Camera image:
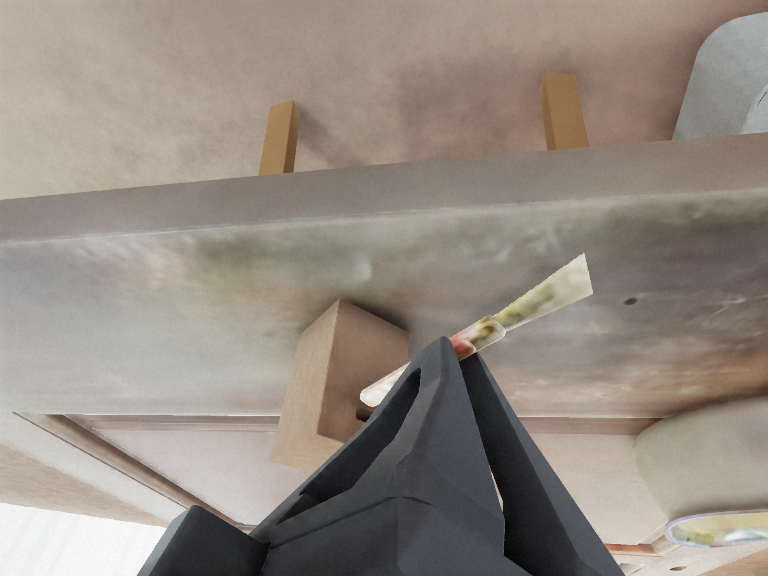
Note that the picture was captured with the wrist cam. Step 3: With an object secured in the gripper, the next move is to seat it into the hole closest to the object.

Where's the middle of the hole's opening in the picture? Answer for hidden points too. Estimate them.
(365, 415)

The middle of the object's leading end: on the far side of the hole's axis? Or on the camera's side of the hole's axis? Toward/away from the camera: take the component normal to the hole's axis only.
Camera's side

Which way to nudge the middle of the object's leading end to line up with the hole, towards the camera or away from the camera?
Away

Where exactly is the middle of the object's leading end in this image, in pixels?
(365, 400)

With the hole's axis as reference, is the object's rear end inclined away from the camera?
No

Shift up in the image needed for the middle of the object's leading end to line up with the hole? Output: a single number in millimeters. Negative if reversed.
-6

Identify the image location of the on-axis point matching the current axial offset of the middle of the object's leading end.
(376, 410)

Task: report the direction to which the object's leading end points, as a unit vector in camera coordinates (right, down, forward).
[-0.58, 0.49, 0.66]

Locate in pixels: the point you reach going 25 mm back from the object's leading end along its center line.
(400, 379)

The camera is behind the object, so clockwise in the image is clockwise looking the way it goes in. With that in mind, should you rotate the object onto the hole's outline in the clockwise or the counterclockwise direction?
Rotate it in the counterclockwise direction.

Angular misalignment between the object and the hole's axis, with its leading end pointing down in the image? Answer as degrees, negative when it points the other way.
-1

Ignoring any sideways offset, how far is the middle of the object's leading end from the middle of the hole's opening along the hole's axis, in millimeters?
8 mm
